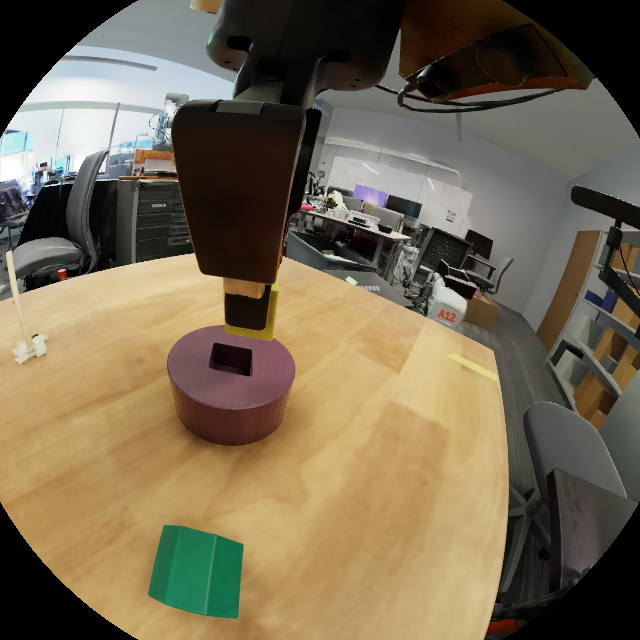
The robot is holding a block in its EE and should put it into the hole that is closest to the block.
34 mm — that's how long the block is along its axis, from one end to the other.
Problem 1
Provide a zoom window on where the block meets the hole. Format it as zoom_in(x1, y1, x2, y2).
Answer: zoom_in(170, 300, 320, 450)
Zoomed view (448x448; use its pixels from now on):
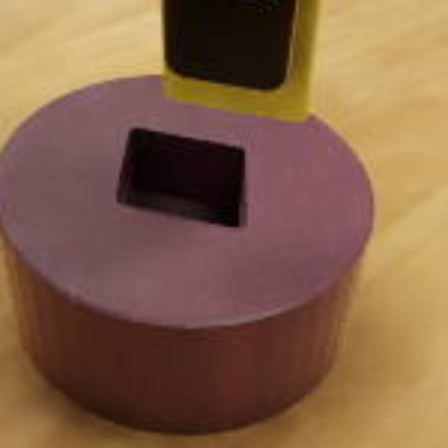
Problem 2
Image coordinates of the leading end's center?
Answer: (237, 65)
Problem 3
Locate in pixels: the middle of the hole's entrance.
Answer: (183, 174)
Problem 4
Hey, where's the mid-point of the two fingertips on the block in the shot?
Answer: (243, 24)
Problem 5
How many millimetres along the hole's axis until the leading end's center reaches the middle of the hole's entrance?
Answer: 34.8 mm
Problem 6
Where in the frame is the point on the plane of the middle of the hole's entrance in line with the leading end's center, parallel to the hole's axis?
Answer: (224, 196)
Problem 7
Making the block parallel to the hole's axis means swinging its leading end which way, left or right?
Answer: Left
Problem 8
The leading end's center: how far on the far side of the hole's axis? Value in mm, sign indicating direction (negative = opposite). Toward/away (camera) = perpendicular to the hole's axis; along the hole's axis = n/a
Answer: -6.6
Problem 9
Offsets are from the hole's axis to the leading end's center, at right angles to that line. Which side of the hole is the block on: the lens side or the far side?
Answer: the lens side
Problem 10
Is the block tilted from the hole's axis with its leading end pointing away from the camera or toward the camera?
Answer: Away
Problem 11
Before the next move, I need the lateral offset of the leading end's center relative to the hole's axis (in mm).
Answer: 11.8
